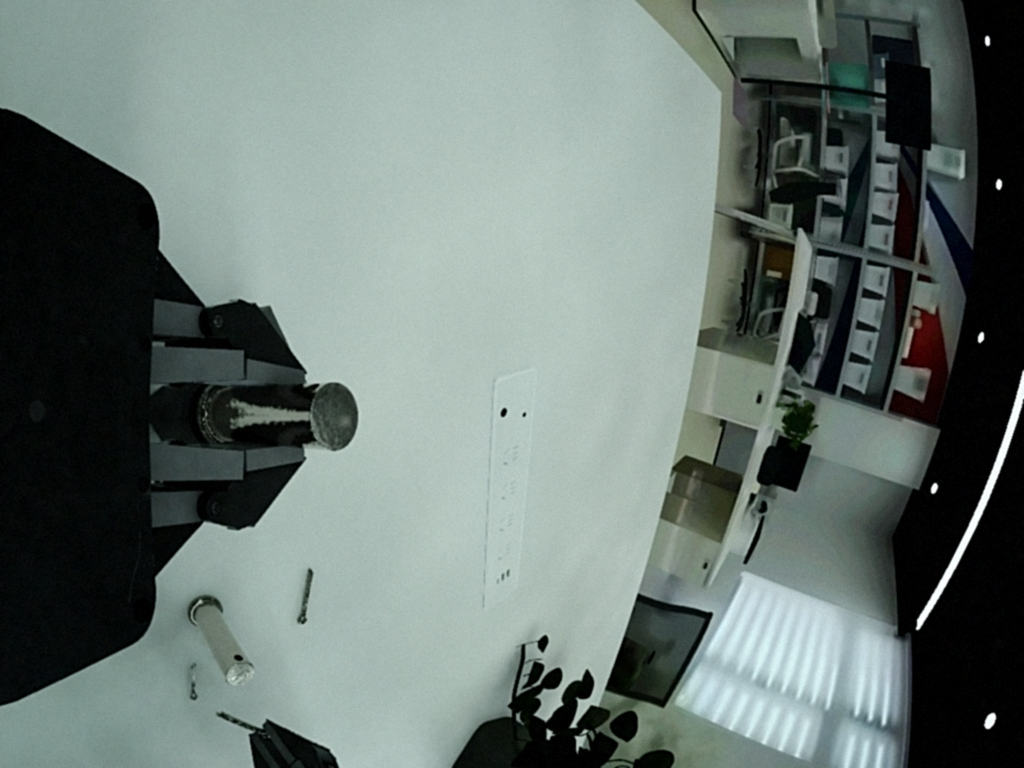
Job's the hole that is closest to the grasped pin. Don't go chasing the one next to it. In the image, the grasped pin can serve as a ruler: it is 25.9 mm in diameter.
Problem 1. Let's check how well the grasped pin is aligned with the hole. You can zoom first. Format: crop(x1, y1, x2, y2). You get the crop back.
crop(130, 300, 400, 570)
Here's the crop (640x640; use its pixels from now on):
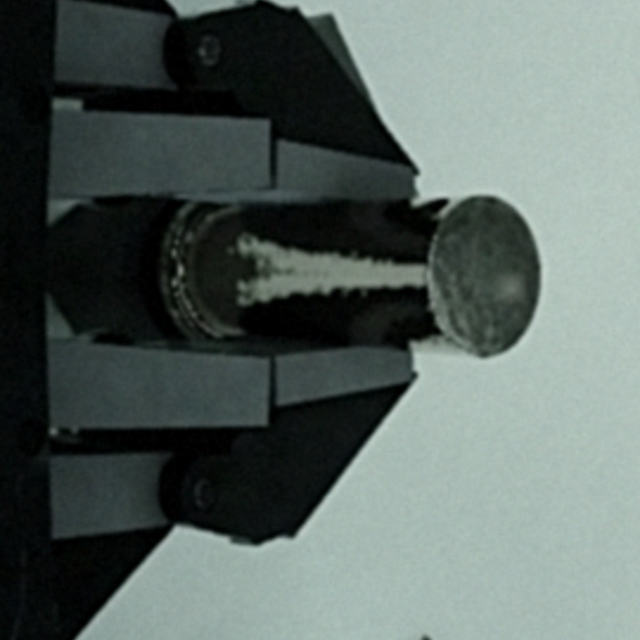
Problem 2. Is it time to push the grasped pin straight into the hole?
No. Tilt the grasped pin's back end 4° down in the image and 2° closer to the camera, pivoting on its leading end. Move the grasped pin 1 mm closer to the camera. Then guide it straight in.
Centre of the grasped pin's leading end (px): (221, 269)
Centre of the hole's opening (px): (211, 270)
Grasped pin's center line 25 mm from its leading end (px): (304, 272)
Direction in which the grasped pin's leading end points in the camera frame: [-0.91, 0.03, 0.41]
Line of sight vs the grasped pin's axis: 30°
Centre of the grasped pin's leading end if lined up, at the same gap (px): (215, 271)
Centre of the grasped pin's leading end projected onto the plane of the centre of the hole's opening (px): (216, 268)
